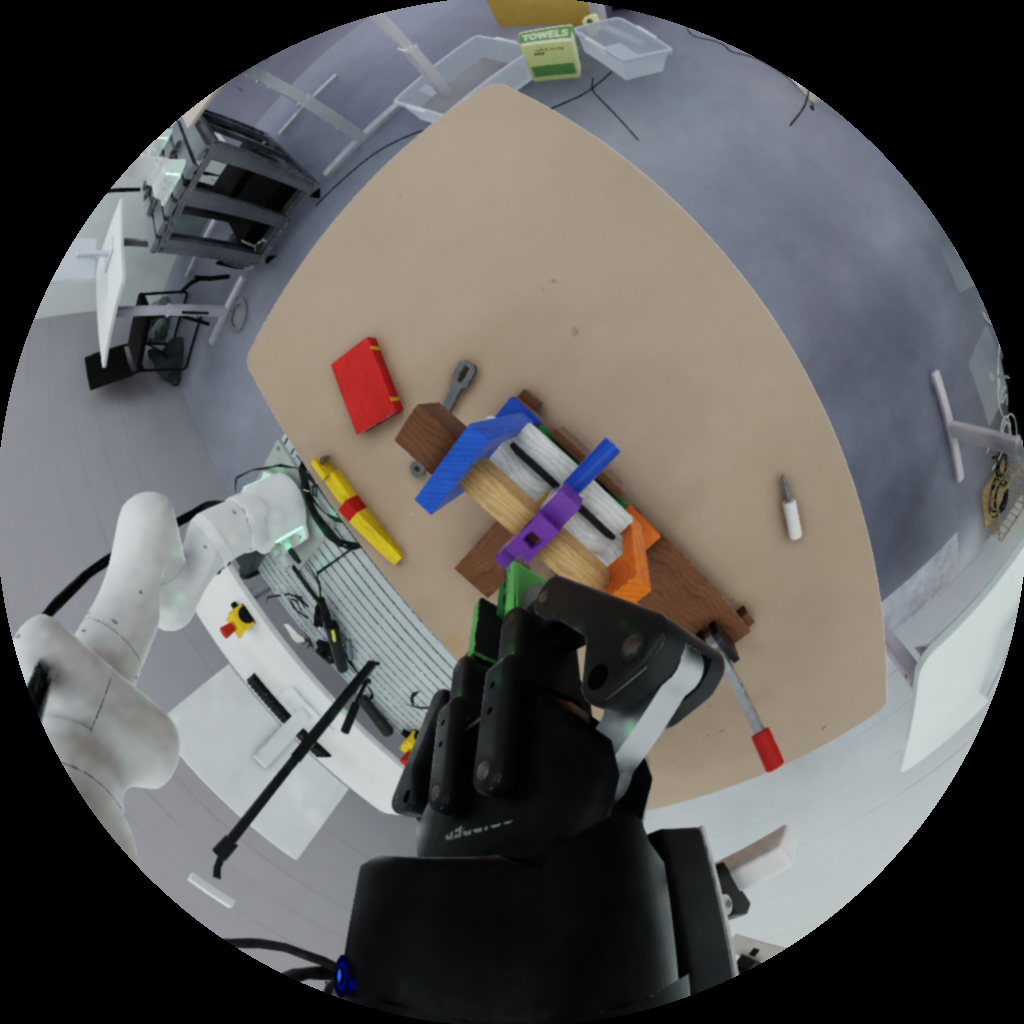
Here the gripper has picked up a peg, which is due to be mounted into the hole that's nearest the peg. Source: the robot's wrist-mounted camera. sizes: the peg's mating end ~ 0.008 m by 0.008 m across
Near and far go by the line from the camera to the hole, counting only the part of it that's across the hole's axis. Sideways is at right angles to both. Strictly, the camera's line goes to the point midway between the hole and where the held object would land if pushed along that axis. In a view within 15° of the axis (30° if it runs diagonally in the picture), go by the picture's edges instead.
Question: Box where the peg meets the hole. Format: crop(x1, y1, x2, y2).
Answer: crop(470, 500, 570, 600)
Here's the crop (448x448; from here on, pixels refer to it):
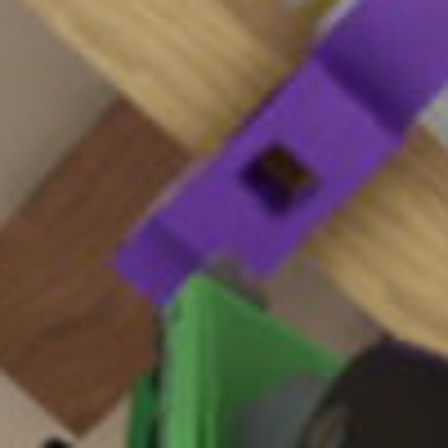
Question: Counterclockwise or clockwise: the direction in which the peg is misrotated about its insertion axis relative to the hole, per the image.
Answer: clockwise
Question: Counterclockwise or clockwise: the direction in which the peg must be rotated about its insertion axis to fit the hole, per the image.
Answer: counterclockwise
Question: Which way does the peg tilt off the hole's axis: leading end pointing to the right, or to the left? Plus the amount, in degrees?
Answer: Can't tell exactly from this view: somewhere between 20° left and 16° right. I'd look again from closer, or from another side.
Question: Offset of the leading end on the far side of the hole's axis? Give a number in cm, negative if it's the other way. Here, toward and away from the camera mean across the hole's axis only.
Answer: 0.0
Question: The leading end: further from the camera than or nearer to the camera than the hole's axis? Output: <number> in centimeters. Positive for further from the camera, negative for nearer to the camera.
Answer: 0.0
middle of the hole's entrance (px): (276, 182)
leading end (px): (223, 270)
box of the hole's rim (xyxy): [232, 140, 320, 223]
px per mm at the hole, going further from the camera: 6.1
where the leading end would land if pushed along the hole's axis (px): (276, 181)
